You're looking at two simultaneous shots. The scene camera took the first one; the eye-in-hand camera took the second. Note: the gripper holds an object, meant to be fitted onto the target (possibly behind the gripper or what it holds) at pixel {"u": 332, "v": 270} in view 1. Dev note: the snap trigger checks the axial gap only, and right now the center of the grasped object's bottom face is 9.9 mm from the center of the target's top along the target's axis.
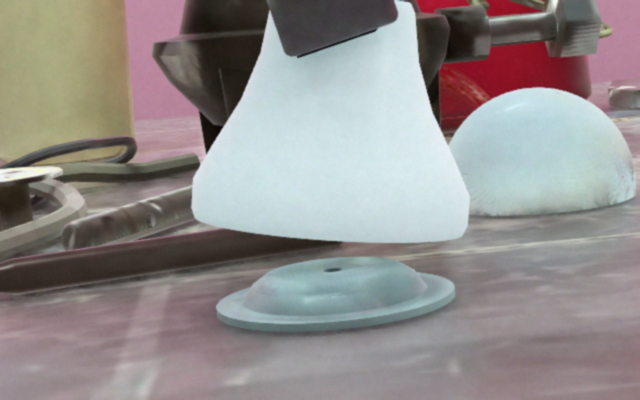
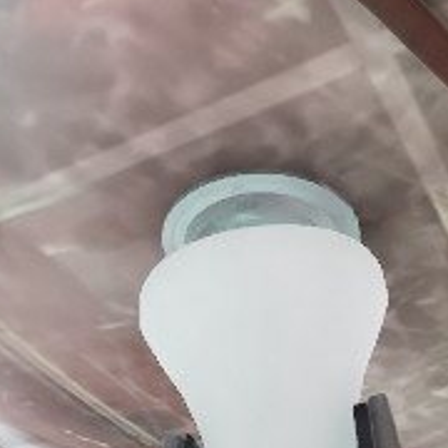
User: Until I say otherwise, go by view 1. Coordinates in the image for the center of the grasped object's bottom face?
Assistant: (328, 224)

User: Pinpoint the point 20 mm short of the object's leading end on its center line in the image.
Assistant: (335, 129)

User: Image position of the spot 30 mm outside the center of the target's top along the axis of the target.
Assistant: (320, 129)

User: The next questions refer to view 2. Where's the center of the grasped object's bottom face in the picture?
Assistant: (261, 292)

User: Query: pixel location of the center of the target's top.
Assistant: (261, 261)

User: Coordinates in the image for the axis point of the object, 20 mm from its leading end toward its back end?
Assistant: (271, 367)

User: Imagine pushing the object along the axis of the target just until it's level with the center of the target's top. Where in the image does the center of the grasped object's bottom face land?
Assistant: (261, 261)

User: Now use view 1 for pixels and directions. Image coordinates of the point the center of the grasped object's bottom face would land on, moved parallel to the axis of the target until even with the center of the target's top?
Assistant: (333, 270)

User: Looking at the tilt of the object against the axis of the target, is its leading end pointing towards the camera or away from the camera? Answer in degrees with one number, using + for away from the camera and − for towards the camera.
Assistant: -2.4

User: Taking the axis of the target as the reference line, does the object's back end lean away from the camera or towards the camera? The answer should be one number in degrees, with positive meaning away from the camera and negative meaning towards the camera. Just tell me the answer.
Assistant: 2.4

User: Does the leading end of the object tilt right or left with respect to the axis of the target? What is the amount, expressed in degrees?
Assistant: 8.9° left

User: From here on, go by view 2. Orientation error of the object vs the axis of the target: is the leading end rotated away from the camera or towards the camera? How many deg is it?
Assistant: 7.1° towards

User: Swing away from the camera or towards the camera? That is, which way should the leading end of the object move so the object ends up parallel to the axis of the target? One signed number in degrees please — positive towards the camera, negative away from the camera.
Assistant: -7.1
